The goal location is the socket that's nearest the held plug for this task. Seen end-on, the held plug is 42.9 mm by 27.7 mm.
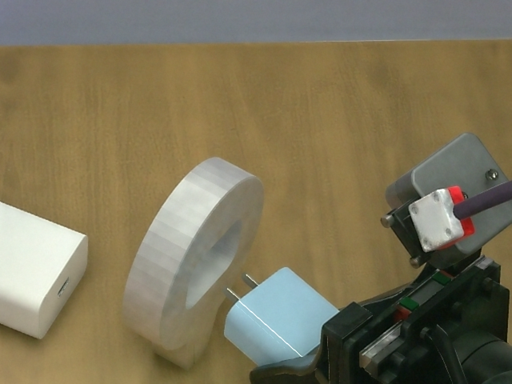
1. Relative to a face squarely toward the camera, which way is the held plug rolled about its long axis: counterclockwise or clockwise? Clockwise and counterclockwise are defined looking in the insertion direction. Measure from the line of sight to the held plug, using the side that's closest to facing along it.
clockwise
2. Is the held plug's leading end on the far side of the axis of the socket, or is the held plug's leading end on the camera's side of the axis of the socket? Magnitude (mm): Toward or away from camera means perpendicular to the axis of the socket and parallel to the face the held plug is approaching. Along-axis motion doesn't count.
far side, 7.2 mm
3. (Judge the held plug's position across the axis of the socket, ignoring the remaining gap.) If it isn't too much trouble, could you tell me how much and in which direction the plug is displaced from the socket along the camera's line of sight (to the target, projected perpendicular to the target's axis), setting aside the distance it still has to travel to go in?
7.2 mm away from the camera
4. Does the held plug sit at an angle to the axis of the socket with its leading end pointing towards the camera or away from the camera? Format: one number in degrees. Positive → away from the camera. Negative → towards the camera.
+6
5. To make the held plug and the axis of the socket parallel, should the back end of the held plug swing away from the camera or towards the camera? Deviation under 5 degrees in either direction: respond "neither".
away
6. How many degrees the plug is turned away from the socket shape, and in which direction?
6° counterclockwise
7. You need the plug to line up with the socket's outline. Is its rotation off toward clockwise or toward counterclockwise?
It's off toward counterclockwise.
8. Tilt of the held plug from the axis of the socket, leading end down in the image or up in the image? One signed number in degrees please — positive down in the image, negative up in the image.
-12
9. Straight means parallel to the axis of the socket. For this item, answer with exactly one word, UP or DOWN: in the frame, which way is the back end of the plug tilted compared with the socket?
DOWN
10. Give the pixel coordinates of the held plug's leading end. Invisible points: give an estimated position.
(232, 281)
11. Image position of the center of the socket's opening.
(214, 264)
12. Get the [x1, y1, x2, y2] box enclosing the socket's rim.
[185, 219, 241, 309]
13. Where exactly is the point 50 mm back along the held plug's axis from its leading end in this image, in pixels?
(307, 345)
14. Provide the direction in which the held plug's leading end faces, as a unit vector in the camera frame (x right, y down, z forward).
[-0.71, -0.59, 0.40]
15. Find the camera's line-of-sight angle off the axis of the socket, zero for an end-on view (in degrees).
73 degrees
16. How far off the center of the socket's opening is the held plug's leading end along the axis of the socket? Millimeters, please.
10.2 mm
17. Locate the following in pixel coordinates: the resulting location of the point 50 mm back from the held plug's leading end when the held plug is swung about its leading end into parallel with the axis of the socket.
(322, 329)
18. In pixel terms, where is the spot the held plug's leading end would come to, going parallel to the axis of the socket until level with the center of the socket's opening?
(215, 271)
